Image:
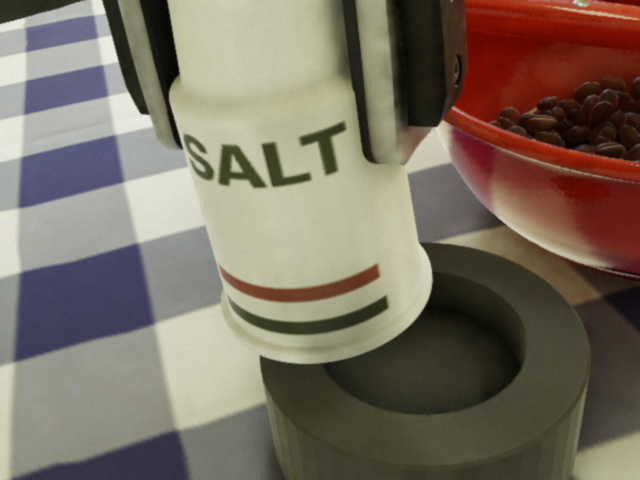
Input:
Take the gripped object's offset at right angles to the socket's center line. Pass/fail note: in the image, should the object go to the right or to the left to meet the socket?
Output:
To the right

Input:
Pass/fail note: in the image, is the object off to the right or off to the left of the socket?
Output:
Off to the left

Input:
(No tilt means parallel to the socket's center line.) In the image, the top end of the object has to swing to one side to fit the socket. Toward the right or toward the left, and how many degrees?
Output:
Toward the right, 5°

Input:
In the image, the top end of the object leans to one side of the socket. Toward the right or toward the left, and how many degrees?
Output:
Toward the left, 5°

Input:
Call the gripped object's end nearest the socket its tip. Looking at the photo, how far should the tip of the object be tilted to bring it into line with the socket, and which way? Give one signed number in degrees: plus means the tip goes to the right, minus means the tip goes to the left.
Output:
-5°

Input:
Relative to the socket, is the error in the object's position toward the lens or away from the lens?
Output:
Away from the lens

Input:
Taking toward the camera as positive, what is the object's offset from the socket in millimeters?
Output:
-1.2 mm
